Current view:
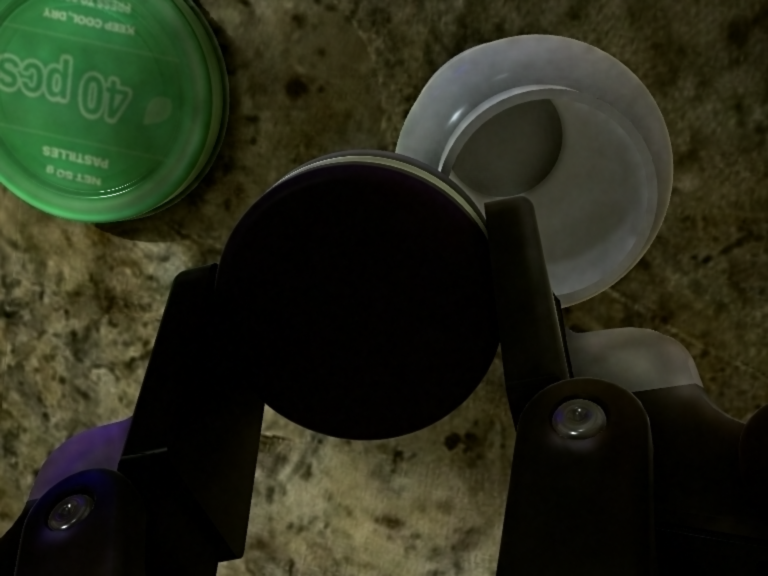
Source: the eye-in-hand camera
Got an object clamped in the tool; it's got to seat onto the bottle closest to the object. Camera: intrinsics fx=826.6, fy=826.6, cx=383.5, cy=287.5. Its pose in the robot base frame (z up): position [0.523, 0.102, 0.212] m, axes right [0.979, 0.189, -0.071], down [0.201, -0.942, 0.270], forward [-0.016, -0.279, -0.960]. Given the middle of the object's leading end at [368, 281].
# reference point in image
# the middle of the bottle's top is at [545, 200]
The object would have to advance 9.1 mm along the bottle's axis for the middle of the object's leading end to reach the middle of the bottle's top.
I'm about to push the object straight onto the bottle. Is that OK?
No. Tilt the object's rear end 3 deg toward the top of the picture, pivoting on its leading end. Shift the object 27.0 mm right and 11.1 mm toward the top of the picture. Then push it straight on.

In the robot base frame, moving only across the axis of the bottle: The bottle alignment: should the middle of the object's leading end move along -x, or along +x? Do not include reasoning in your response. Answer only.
+x

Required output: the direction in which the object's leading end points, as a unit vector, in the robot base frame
[0.02, 0.05, -1.00]

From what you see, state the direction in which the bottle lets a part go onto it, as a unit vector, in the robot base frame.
[0.00, 0.00, -1.00]

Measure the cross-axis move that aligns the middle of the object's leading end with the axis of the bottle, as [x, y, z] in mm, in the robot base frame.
[24.4, 16.0, 0.0]

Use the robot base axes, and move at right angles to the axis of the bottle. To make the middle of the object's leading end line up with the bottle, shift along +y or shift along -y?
+y

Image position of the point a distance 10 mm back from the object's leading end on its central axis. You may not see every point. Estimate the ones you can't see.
[359, 303]

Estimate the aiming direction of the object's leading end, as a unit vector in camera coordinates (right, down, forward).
[0.10, -0.31, 0.94]

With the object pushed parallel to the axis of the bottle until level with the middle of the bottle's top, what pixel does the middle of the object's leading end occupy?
[373, 266]
